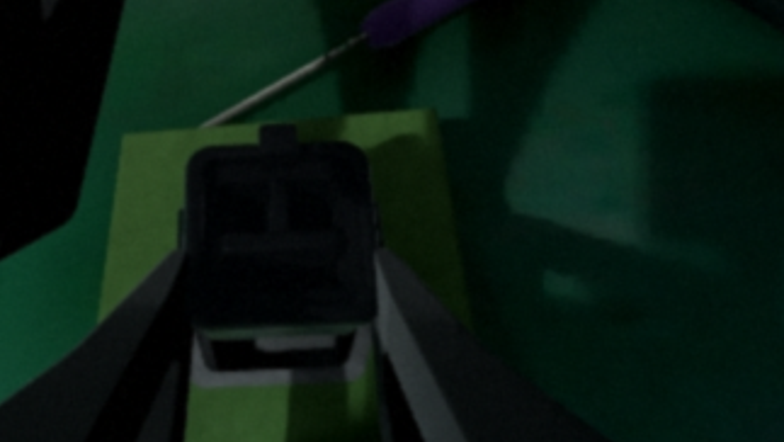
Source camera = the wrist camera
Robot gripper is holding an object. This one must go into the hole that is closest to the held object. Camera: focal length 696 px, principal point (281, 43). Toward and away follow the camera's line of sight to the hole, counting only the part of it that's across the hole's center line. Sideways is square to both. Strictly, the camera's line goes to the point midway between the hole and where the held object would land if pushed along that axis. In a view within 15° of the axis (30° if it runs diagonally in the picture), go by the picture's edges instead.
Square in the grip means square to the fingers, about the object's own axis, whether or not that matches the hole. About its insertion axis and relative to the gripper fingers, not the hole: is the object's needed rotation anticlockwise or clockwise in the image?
clockwise
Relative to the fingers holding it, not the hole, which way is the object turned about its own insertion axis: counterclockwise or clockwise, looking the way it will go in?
Counterclockwise
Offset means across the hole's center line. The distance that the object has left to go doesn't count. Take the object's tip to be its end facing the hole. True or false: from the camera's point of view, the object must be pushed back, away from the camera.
True
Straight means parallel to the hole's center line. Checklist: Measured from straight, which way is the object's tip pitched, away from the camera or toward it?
The tip is pitched 10° away from the camera.
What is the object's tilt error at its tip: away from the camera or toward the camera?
The tip is off by 10° away from the camera.
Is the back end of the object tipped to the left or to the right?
right
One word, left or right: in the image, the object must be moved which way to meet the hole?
left
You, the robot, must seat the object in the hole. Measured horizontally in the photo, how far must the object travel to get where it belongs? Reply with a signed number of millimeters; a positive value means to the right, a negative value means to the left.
-3.1 mm
